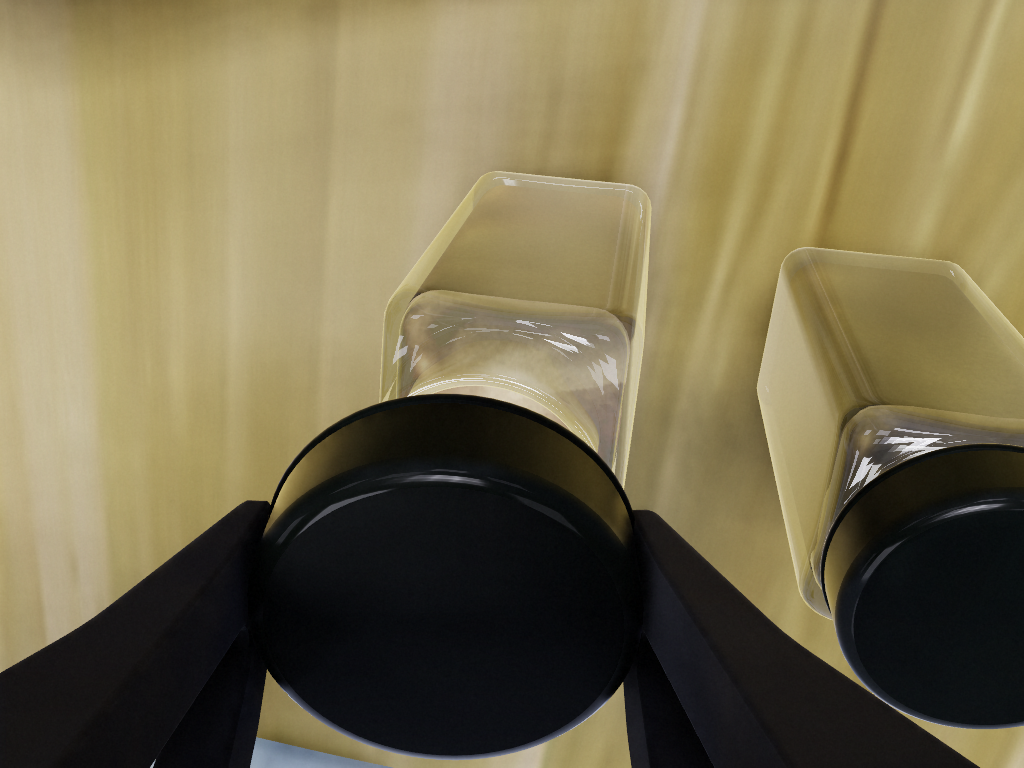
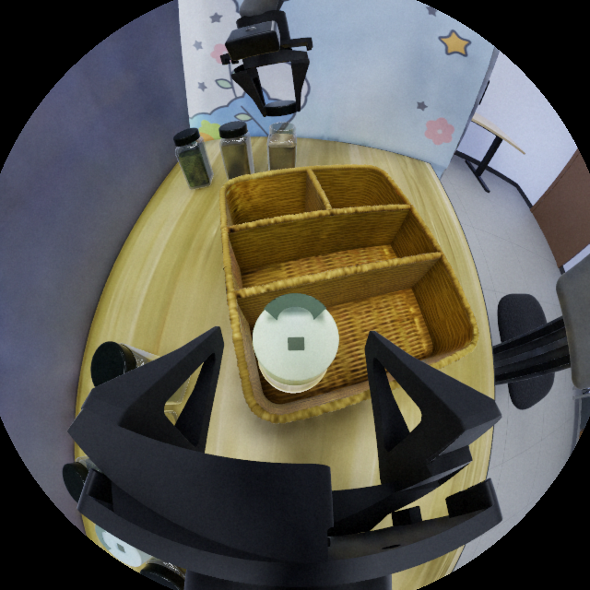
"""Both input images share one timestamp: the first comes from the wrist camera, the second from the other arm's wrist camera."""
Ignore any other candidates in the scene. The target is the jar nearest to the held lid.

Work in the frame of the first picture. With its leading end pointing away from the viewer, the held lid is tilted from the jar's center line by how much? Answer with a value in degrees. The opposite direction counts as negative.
-1
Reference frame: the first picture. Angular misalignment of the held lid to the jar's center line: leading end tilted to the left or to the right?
Left
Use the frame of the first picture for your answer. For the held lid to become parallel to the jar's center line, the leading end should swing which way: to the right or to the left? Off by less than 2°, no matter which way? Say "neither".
Right
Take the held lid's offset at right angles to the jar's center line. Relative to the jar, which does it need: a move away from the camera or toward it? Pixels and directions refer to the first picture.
away
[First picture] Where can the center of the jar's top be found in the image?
(483, 487)
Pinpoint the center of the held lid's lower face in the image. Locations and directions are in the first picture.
(453, 550)
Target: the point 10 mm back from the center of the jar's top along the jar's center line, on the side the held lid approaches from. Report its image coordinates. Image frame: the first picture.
(471, 526)
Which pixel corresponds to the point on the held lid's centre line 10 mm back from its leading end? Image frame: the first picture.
(446, 609)
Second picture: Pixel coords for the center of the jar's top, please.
(282, 126)
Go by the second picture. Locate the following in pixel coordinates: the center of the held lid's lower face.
(281, 112)
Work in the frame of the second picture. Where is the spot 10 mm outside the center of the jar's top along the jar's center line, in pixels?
(282, 119)
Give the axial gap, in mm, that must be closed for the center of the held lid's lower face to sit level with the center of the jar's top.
24.8 mm
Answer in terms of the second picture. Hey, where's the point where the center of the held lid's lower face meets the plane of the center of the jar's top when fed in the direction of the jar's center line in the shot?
(281, 127)
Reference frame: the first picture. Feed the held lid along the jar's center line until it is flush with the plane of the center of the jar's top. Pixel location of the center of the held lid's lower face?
(487, 447)
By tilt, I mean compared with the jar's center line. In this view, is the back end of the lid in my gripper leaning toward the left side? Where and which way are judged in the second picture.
Yes
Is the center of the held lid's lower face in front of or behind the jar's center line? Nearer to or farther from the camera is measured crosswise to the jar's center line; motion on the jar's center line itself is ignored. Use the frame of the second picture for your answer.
In front
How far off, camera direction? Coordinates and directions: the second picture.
6.7 mm too close to the camera.
